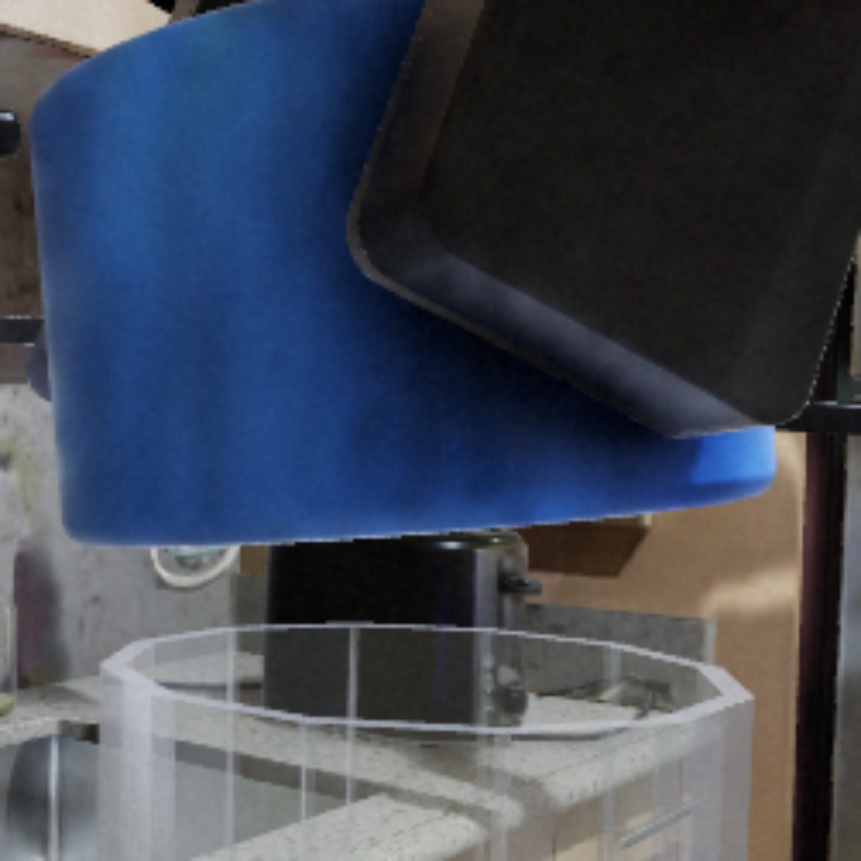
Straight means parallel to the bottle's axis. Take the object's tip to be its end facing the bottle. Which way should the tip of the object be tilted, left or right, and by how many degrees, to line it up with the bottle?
Left, 6 degrees
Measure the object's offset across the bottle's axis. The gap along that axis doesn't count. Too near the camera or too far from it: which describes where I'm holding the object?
Too far from it.
